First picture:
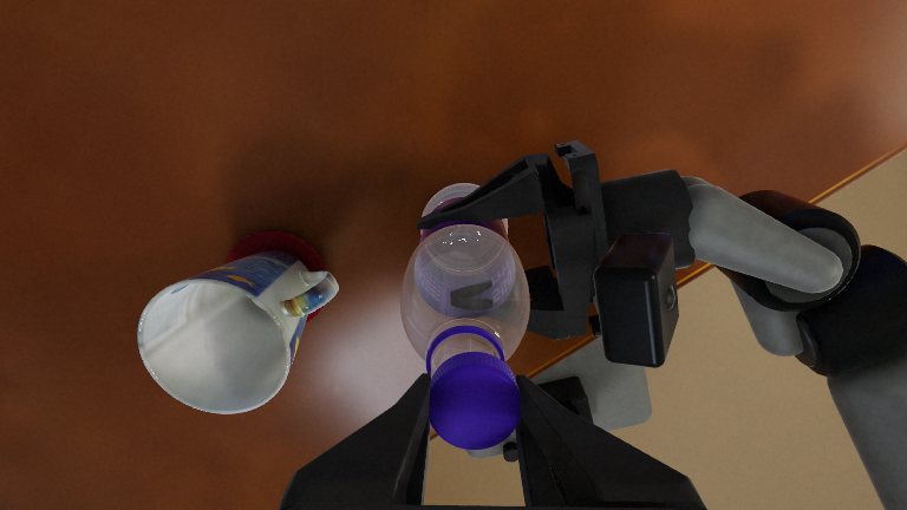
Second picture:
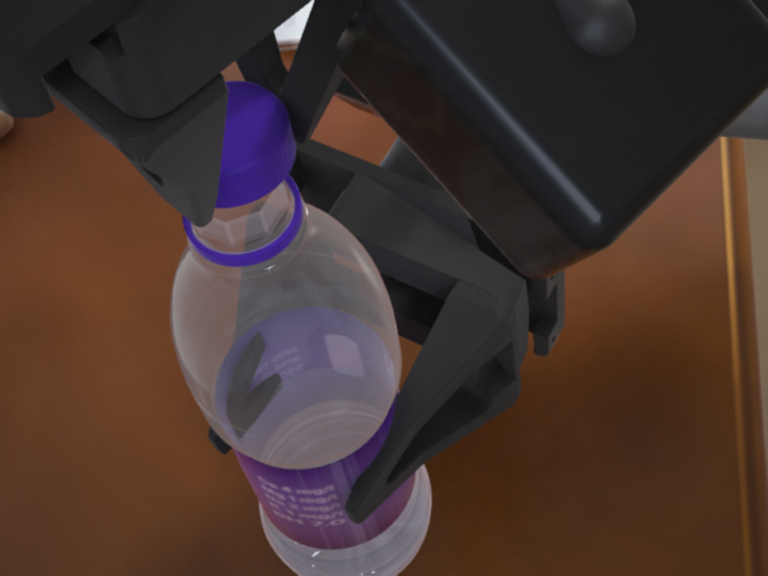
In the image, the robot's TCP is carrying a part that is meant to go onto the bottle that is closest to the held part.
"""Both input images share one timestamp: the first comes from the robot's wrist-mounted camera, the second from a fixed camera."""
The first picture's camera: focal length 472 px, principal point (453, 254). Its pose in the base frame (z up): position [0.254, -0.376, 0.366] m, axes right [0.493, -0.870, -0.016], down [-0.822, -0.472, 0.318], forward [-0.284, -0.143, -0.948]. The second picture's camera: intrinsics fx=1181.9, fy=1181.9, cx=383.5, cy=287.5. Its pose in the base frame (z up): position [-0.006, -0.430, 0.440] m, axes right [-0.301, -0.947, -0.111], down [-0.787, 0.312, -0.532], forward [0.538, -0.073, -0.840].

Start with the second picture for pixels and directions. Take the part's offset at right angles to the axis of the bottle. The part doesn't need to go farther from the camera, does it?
No, it doesn't.

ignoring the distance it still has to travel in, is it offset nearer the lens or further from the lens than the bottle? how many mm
further from the lens, 1.3 mm

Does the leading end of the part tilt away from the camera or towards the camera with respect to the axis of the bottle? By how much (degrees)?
Towards, 4.0 deg

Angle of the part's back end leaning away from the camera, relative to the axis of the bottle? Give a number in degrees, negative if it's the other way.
4.0

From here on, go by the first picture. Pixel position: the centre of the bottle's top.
(465, 380)

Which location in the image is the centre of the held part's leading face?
(473, 391)

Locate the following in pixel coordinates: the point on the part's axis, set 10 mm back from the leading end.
(474, 408)

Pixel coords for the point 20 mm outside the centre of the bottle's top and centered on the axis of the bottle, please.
(466, 417)

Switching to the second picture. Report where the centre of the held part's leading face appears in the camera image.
(233, 159)

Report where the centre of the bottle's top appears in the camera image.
(232, 183)

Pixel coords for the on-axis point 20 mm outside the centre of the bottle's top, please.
(212, 128)

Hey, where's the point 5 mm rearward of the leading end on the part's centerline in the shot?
(228, 144)

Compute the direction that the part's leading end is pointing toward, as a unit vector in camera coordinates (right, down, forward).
[0.15, 0.58, 0.80]

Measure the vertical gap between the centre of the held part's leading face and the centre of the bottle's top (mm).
6.6 mm

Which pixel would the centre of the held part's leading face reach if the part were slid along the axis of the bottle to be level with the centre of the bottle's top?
(239, 176)

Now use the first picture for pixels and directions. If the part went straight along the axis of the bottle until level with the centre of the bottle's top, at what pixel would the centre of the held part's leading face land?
(472, 380)
